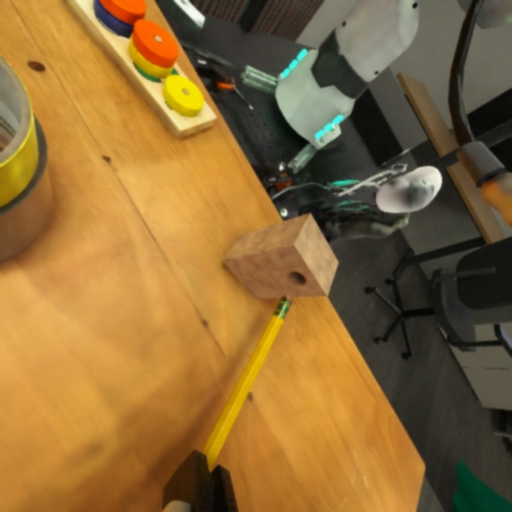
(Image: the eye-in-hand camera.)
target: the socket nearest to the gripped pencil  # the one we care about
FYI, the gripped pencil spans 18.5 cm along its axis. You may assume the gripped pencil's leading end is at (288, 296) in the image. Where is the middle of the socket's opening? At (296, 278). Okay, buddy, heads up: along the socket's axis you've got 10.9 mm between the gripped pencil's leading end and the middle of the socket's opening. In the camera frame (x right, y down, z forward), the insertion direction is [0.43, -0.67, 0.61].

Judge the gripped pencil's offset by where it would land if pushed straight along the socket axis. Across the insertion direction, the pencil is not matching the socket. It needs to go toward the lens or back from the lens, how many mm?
Toward the lens, 9 mm.
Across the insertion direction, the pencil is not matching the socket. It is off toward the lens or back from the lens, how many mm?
Back from the lens, 9 mm.
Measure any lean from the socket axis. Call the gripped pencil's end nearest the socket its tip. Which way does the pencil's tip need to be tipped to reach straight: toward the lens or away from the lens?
Away from the lens, by 4°.
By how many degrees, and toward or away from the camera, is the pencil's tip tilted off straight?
4 degrees, toward the camera.
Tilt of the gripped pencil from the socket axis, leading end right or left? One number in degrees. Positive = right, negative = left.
2
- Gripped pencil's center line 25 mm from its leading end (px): (273, 326)
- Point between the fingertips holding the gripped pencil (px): (199, 475)
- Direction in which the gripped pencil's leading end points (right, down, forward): [0.47, -0.70, 0.54]
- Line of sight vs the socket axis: 53 deg
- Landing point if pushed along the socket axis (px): (293, 285)
